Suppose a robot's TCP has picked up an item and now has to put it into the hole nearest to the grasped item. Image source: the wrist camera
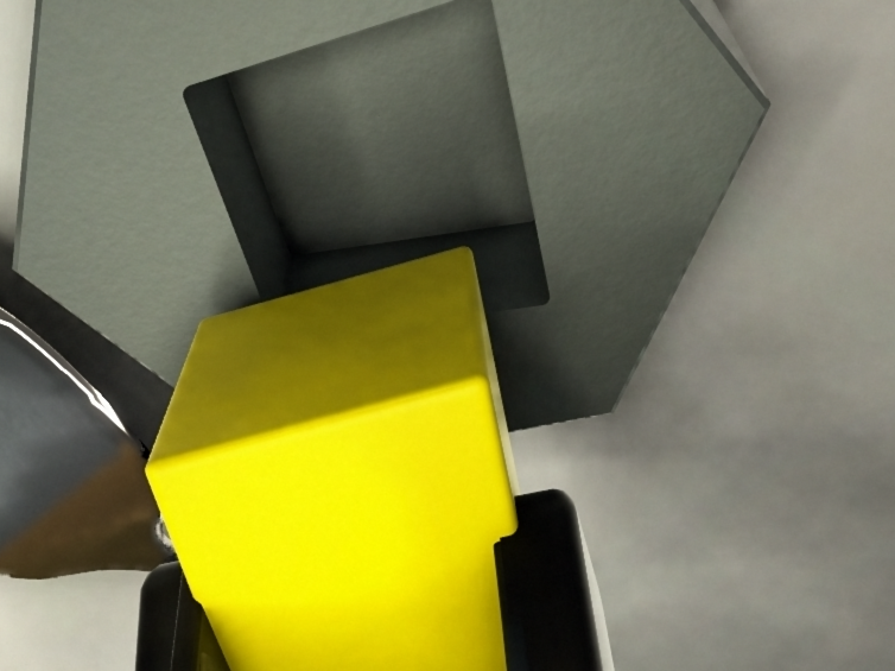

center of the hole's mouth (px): (375, 193)
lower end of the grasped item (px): (366, 410)
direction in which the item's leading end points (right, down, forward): [-0.02, -0.50, 0.86]
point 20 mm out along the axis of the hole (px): (369, 309)
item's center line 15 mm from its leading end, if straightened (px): (362, 510)
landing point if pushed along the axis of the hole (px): (368, 375)
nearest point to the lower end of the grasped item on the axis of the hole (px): (373, 225)
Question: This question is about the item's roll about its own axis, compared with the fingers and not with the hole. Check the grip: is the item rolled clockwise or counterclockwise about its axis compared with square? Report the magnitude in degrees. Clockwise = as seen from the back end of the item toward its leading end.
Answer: 2.6° clockwise
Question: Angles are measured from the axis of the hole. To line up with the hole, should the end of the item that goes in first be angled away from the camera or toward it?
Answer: toward
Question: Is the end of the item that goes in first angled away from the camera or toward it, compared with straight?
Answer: away
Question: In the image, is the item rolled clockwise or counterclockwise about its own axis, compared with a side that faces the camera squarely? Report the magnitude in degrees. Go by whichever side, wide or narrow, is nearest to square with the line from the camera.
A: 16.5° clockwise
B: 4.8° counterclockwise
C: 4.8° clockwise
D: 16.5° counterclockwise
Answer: D
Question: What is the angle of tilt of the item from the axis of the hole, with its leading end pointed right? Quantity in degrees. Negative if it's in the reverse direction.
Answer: 0.5
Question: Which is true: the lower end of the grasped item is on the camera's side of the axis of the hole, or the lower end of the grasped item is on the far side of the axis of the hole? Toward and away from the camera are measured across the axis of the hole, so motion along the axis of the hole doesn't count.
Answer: far side
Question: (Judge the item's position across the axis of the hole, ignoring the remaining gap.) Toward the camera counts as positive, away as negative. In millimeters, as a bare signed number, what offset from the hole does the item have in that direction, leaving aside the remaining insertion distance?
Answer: -21.5
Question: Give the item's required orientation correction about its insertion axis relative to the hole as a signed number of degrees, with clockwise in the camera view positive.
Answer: -1.6°
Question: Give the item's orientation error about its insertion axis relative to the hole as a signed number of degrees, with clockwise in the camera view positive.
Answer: 1.6°
